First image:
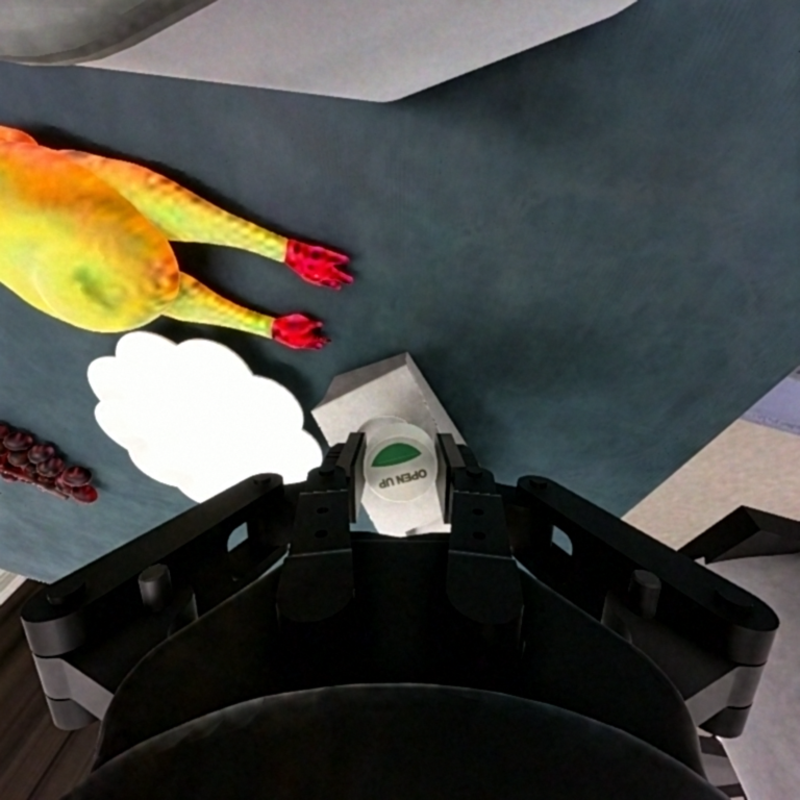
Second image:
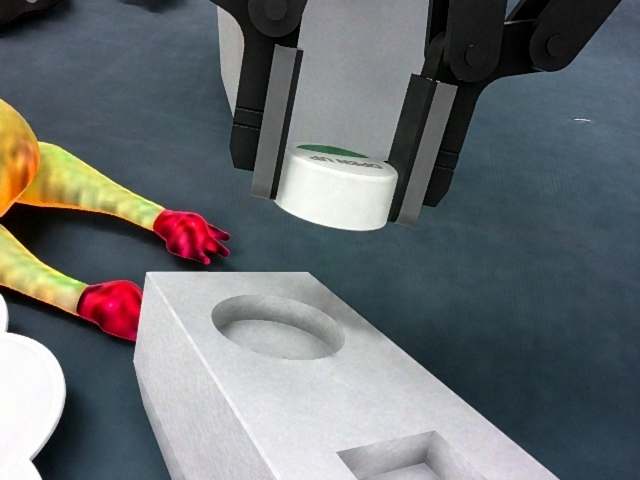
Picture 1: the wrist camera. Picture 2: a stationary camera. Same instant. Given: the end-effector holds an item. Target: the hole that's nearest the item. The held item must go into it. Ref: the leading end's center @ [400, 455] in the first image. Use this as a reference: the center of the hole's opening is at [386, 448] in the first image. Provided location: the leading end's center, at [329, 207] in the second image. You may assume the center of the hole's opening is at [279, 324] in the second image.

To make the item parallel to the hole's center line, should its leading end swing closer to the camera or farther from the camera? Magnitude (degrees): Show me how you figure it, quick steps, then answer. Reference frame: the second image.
Leading end at [329, 207]
10 mm back along its center line: [338, 172]
If it were straight, that would be at [338, 172]
The difference has a component of 0.4 px closer to the camera
At about 0.59 px/mm, that's 0.4 / 0.59 = 0.7 mm
Its rear end leans asin(0.7 / 10) = 4° that way, so its leading end points farther from the camera
Answer: Closer, 4°
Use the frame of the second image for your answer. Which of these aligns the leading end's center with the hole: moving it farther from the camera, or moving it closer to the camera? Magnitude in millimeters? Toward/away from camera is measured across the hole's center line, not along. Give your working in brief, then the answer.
The second image: leading end at [329, 207], hole at [279, 324]
The first image: leading end at [400, 455], hole at [386, 448]
Let g be the gap along the axis, d the offset away from the second image's camera, and s the offset to the right in the second image
s ≈ 6.2 mm
In the second image it looks 33.2 mm out along the axis: 0.9 g + 0.43 d - 0.01 s = 33.2
In the first image it looks 2.9 mm out along the axis: 0.32 g - 0.95 d + 0.04 s = 2.9
Solving: g = 33.0 mm, d = 8.3 mm
Answer: Closer, 8.3 mm
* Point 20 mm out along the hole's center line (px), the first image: [385, 461]
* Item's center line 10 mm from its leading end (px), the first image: [400, 465]
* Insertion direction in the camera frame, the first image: [-0.01, -0.19, 0.98]
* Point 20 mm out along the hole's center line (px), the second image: [294, 256]
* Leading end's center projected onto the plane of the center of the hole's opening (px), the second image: [303, 316]
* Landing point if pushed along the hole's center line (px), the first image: [399, 434]
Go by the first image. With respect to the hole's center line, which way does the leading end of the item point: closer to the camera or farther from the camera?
Closer
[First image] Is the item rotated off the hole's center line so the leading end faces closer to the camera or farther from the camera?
Closer
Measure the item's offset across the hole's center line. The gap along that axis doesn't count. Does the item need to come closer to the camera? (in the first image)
No.
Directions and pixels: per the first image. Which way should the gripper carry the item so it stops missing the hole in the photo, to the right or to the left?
It should carry it to the left.
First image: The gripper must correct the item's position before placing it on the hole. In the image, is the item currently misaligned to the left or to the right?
To the right
